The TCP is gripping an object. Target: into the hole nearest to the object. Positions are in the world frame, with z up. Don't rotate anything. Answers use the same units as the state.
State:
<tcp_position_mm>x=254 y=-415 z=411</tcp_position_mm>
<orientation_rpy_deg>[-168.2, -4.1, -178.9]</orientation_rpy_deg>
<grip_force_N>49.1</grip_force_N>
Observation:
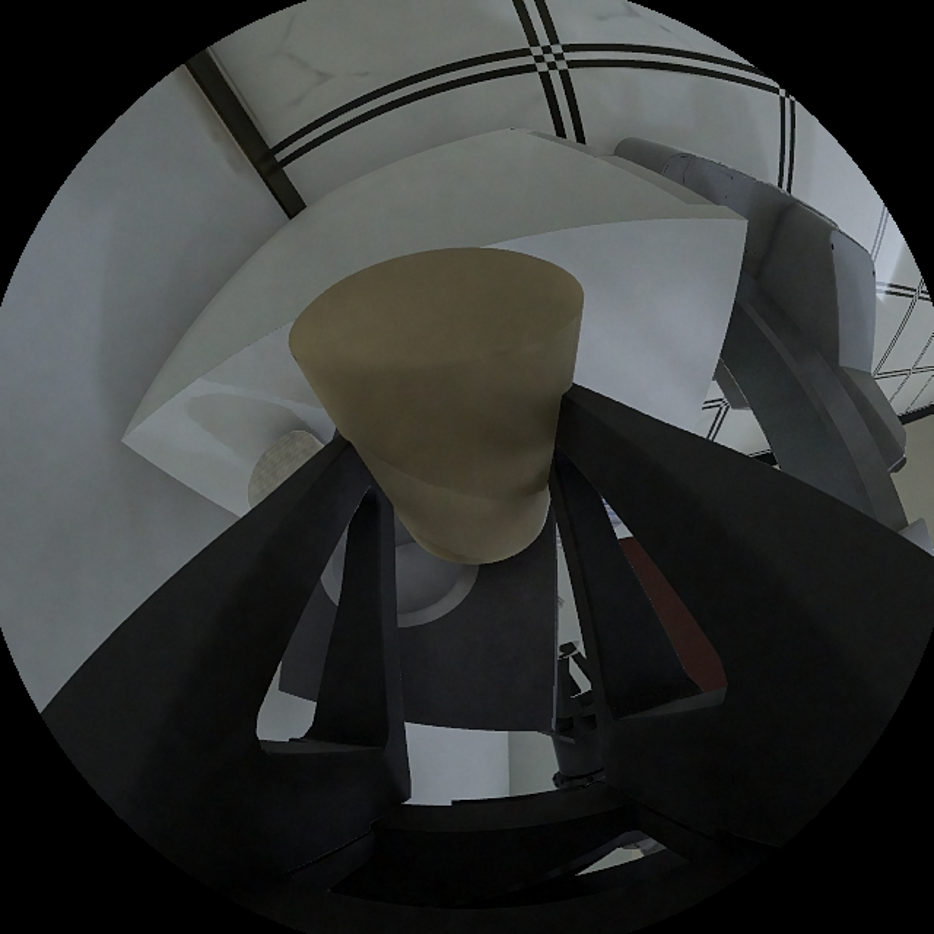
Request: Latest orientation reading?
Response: [-168.2, -4.1, -178.9]
